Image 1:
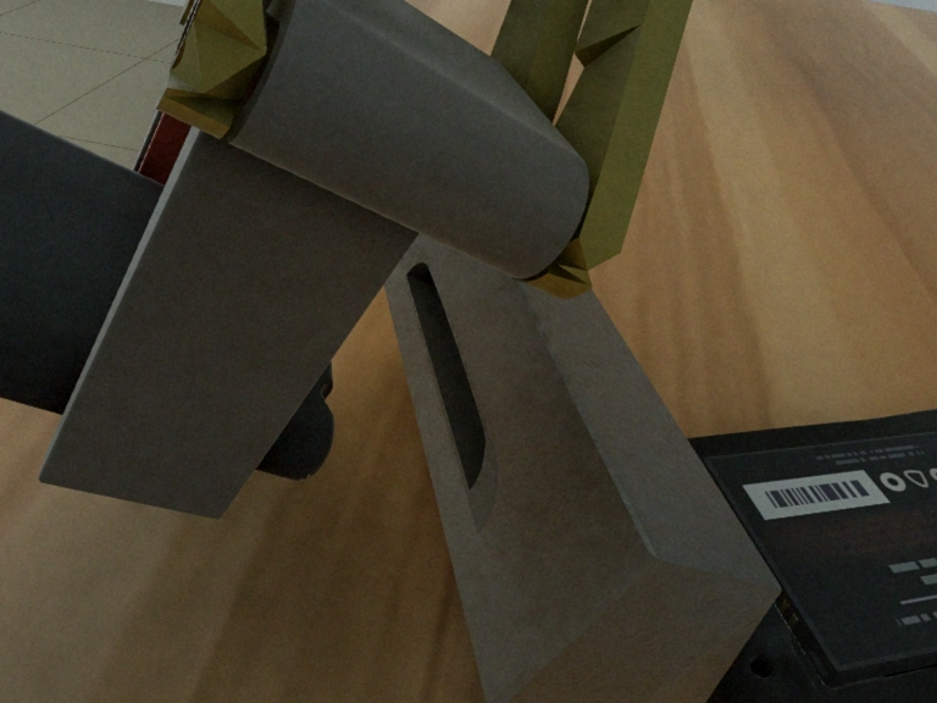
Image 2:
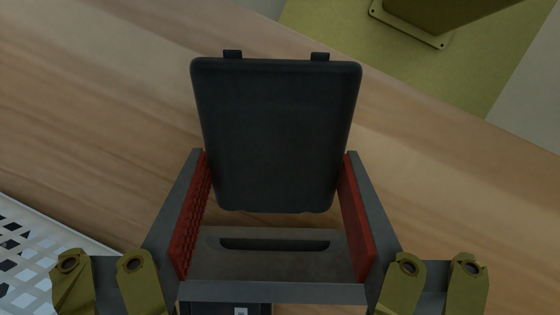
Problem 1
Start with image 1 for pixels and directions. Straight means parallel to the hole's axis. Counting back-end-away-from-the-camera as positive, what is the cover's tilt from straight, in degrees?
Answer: -2 degrees
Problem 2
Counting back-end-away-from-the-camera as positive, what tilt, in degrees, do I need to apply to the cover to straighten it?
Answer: 2 degrees
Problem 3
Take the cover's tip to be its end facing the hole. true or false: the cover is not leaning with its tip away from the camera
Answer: false
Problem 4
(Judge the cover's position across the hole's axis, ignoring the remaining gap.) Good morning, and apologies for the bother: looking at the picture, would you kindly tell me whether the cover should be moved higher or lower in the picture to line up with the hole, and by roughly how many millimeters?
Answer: Higher, by 7.1 mm
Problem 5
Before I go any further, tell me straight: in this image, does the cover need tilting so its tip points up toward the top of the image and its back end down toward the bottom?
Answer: Yes
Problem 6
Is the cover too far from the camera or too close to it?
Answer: Too far from the camera, by 3.4 mm.
